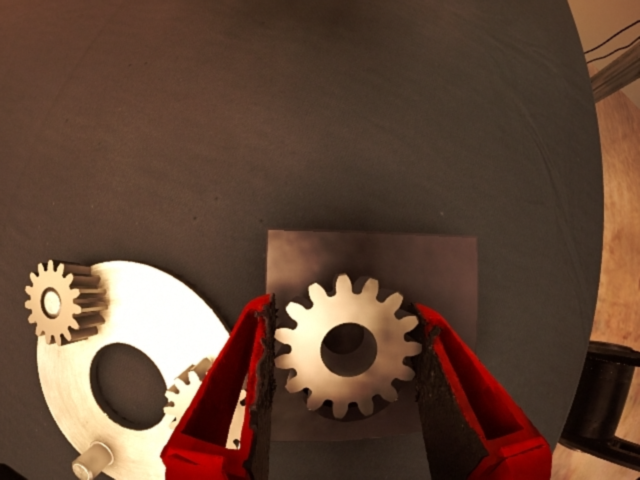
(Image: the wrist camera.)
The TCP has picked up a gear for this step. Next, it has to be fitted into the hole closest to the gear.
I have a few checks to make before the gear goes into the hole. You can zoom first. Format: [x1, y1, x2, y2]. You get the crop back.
[190, 190, 480, 480]
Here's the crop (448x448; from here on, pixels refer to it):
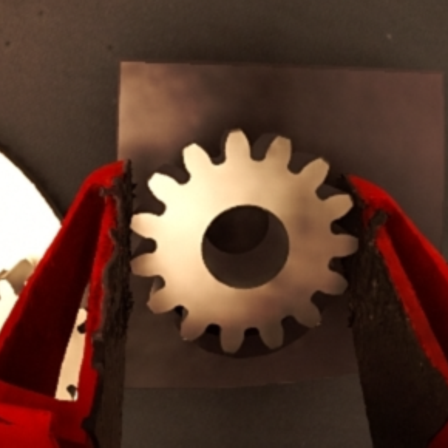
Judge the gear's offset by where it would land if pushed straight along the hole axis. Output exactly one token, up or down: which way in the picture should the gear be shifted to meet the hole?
down
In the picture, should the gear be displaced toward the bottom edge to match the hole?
Yes
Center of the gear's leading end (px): (236, 222)
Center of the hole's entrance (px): (250, 279)
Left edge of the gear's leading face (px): (143, 221)
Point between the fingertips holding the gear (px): (239, 196)
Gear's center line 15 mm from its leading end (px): (241, 235)
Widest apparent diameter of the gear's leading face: 183 px
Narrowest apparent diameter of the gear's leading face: 176 px
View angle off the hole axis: 20 deg
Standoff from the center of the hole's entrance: 13.9 mm
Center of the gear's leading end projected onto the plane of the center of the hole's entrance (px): (226, 213)
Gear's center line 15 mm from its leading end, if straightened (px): (249, 233)
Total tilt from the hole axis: 6 deg
